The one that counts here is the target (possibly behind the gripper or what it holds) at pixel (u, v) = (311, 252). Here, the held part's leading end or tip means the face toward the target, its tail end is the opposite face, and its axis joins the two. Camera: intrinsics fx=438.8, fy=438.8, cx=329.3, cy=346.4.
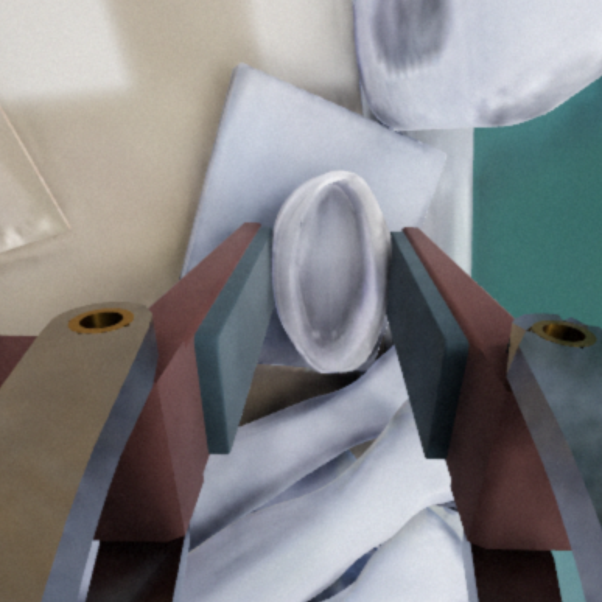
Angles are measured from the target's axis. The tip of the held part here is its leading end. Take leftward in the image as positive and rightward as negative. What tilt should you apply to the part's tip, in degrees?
12°

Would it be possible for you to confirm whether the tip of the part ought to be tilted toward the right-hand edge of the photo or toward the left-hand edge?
It ought to be tilted toward the left-hand edge.

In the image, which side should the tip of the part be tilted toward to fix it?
Left

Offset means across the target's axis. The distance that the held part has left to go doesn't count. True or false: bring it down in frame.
False

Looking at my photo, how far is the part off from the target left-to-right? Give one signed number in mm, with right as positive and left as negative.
+2.0 mm

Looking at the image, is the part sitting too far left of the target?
No
